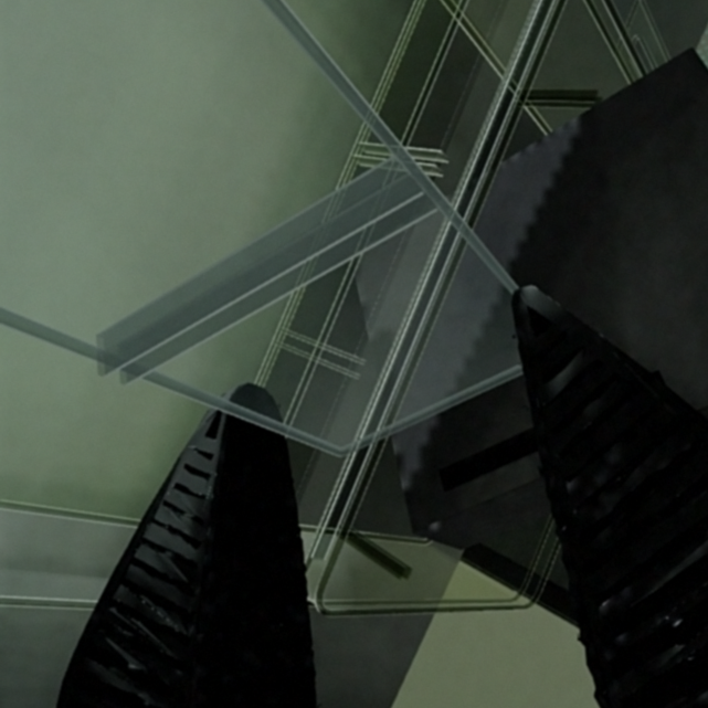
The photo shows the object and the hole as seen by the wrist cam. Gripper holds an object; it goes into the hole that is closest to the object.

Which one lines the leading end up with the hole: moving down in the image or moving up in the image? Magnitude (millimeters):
Up, 0.9 mm
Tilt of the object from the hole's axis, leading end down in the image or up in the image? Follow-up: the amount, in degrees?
Up, 3°
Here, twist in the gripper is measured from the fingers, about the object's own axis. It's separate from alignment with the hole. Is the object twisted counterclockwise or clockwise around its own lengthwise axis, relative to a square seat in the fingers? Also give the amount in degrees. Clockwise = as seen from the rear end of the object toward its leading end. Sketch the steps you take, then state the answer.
Across its leading end, its midline runs from [340, 454] to [567, 348]
Square in the fingers, that would run from [338, 436] to [573, 367]
So it's rolled about 9° counterclockwise
Answer: Counterclockwise, 9°
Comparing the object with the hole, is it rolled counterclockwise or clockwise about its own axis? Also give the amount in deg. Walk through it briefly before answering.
Across its leading end, its midline runs from [340, 454] to [567, 348]
Matched to the hole, that would run from [340, 454] to [567, 348]
So it's rolled about 0°
Answer: 0°
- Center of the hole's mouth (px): [546, 434]
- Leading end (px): [447, 404]
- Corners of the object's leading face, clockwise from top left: [339, 450], [566, 345], [569, 352], [341, 457]
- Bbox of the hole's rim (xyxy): [438, 369, 669, 492]
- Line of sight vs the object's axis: 30°
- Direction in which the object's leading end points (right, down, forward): [0.45, 0.32, 0.83]
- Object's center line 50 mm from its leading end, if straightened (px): [259, 278]
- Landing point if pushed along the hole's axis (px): [507, 444]
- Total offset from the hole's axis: 8.7 mm
